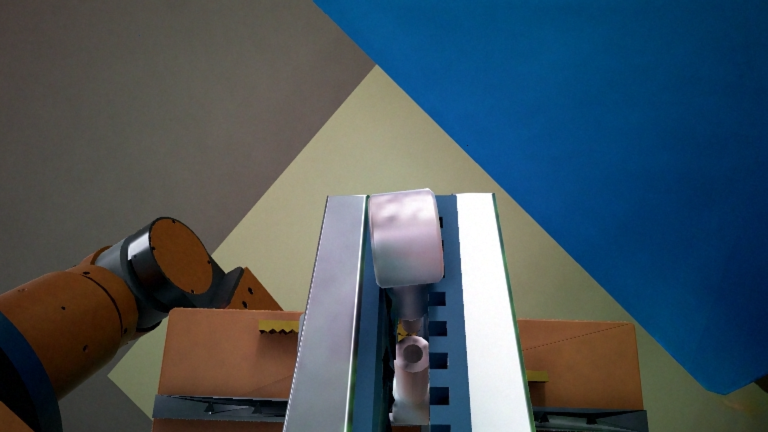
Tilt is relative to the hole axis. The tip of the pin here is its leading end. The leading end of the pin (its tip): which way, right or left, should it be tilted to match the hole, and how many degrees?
Left, 3°
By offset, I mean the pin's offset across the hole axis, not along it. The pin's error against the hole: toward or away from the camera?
Away
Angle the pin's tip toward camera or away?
toward
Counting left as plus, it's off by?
0.9 mm
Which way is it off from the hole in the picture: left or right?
Left
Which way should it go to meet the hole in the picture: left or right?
Right
